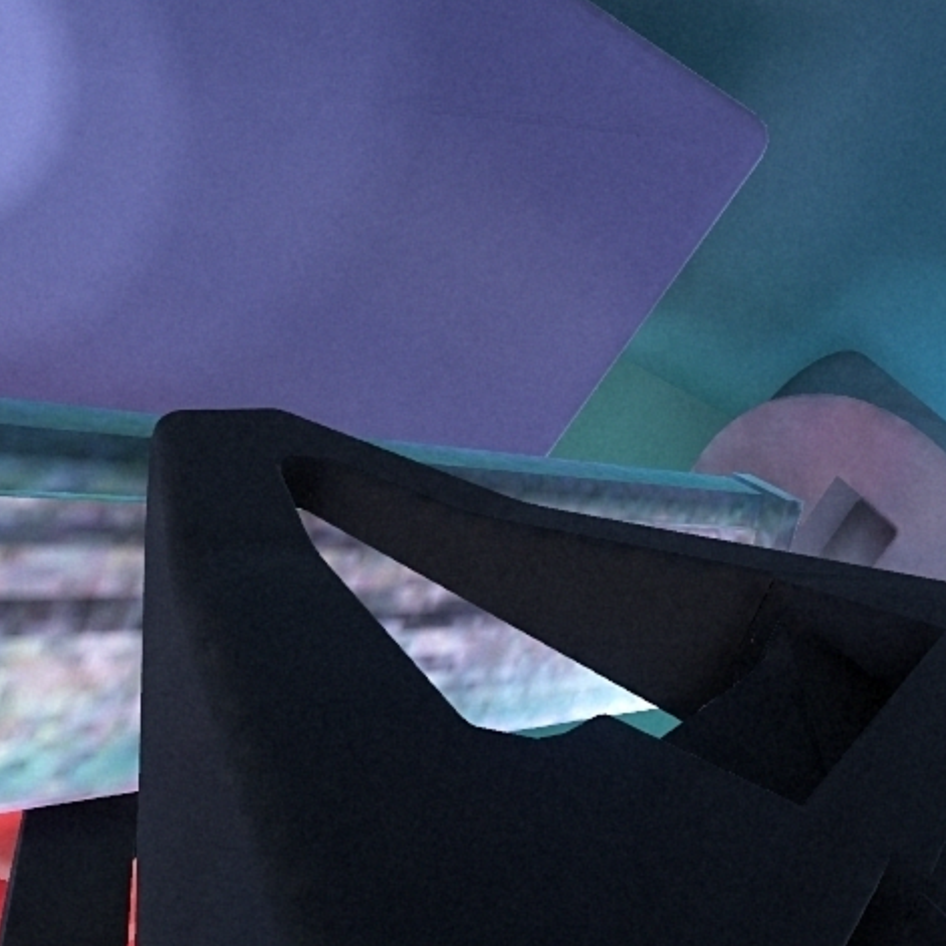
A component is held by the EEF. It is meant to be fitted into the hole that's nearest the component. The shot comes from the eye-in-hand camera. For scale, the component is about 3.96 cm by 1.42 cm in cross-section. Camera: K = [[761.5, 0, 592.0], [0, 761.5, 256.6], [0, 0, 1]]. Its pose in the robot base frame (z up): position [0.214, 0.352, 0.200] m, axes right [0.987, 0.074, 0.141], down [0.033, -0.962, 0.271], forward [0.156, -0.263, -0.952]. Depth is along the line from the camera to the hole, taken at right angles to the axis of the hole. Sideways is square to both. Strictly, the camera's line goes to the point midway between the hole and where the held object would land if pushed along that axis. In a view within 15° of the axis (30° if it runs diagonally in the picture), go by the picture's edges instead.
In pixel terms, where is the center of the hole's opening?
(812, 578)
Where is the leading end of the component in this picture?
(749, 587)
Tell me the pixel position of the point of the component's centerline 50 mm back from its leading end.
(543, 593)
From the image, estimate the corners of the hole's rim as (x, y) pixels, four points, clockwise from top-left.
(837, 474), (900, 529), (788, 684), (735, 621)
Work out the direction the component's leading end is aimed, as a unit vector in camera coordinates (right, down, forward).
[0.76, 0.25, 0.61]
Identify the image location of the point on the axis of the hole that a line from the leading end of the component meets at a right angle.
(747, 583)
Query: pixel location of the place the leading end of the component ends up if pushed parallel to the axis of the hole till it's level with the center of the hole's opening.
(814, 581)
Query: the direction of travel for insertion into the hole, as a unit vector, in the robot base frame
[0.79, -0.37, -0.49]
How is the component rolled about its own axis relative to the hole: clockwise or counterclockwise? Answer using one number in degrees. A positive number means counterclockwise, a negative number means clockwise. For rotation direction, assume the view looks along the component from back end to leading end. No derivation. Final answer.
18
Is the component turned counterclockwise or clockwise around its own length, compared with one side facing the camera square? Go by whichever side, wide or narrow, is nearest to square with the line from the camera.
clockwise
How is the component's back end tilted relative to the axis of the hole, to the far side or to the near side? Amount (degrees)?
far side, 6°
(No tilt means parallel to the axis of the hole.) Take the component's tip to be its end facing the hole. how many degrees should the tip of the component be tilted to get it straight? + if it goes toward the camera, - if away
-6°
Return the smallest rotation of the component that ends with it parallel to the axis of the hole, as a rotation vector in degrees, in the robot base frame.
[1, 6, -2]
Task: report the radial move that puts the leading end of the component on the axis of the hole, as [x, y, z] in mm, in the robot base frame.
[-0.2, 0.4, -0.6]
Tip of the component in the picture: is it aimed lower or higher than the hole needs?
lower
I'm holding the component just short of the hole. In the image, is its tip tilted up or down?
Down
